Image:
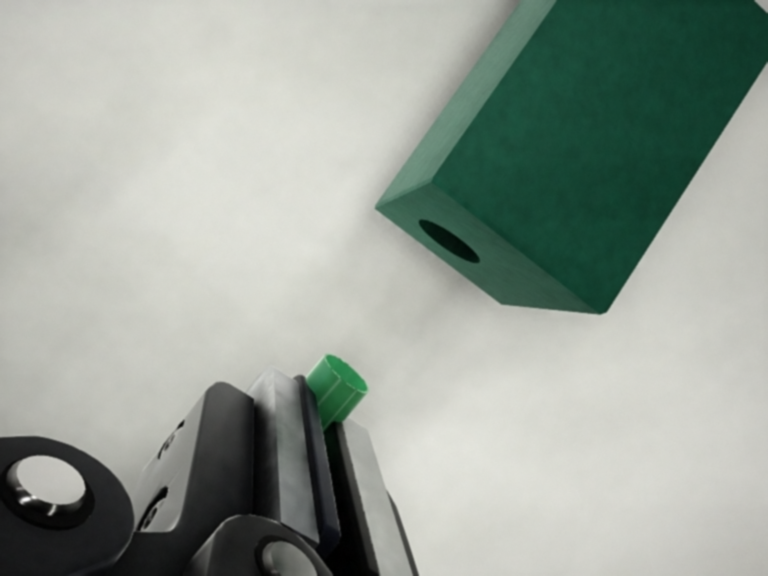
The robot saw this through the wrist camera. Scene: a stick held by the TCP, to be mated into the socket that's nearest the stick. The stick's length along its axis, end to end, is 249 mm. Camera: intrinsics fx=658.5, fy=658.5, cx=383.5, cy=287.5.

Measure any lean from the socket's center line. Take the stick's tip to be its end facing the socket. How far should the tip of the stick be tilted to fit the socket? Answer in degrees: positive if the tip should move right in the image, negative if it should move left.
-6°
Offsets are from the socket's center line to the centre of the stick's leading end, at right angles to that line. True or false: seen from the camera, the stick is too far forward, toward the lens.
False
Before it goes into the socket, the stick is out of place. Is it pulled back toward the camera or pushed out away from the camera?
Pushed out
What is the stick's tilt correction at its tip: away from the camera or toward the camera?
The tip needs 15° away from the camera.
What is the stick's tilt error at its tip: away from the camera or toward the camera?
The tip is off by 15° toward the camera.
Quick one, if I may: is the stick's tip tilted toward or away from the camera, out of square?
Toward
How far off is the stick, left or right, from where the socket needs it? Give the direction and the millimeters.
1.3 mm left
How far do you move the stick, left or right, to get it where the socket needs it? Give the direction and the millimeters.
1.3 mm right
